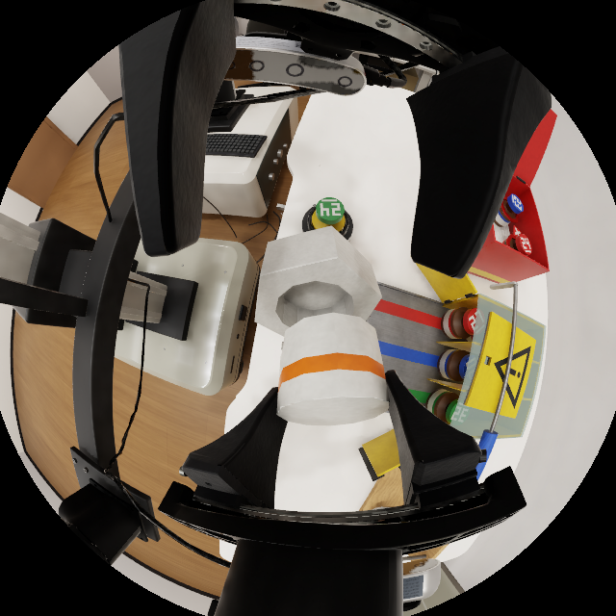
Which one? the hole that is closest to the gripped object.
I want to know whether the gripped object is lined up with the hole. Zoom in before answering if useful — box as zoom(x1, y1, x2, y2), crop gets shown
zoom(210, 200, 460, 450)
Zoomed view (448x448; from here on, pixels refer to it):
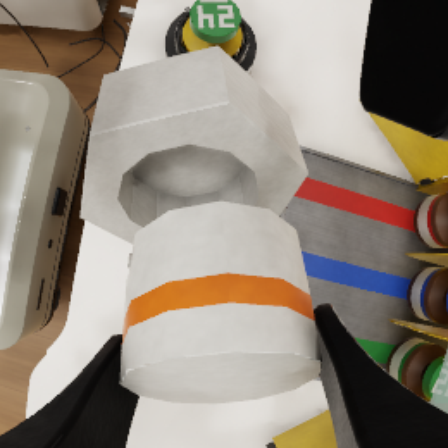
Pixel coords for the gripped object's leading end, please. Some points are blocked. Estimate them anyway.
(214, 256)
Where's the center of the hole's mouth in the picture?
(188, 197)
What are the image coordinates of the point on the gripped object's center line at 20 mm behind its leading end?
(217, 305)
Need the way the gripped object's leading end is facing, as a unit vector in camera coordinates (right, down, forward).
[0.00, -0.75, 0.67]
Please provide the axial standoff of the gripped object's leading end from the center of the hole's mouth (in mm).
40.2
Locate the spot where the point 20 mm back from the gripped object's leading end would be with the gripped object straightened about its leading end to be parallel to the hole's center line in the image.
(218, 305)
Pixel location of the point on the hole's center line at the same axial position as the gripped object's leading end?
(191, 274)
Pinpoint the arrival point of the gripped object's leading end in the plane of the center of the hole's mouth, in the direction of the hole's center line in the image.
(207, 177)
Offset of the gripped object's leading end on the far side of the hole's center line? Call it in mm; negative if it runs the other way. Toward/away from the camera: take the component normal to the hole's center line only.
-12.6
